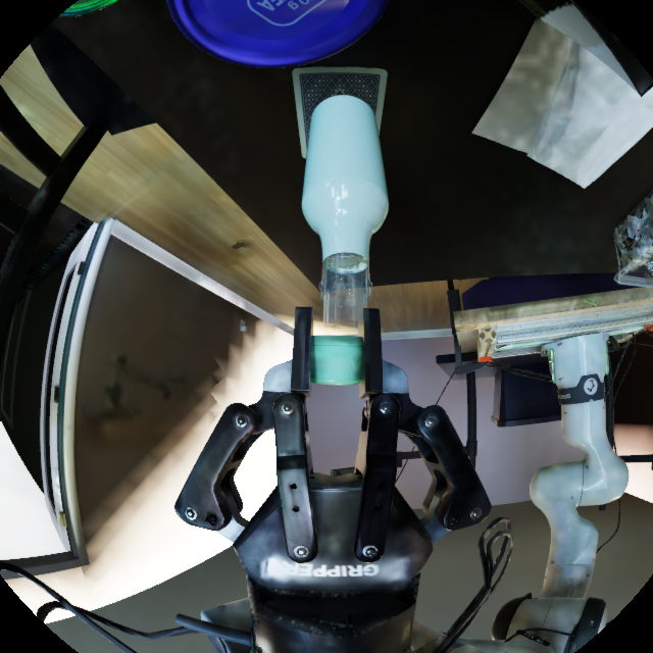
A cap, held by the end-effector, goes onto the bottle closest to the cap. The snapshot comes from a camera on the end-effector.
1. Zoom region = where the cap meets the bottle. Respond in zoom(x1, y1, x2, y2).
zoom(280, 280, 390, 390)
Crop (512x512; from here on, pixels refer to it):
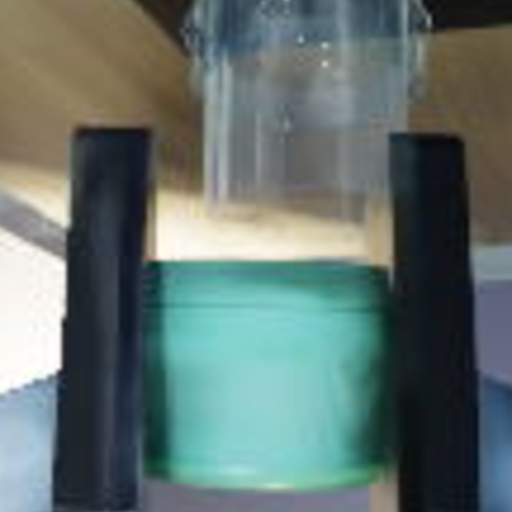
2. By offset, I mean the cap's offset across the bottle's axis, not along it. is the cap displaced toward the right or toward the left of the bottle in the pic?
toward the left
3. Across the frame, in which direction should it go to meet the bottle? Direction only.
right
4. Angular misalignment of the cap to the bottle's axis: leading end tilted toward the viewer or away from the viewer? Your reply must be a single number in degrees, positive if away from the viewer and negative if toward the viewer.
-10.1
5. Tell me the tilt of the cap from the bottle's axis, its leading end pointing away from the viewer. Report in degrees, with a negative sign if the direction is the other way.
-10.1
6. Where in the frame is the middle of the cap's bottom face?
(266, 267)
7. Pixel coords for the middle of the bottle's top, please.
(307, 215)
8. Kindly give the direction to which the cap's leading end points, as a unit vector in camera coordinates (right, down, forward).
[0.03, -0.99, 0.10]
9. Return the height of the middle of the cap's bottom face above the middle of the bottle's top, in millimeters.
5
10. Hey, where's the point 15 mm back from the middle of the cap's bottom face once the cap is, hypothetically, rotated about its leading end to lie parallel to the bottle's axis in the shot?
(263, 420)
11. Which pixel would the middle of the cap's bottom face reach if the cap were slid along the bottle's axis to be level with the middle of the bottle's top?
(267, 220)
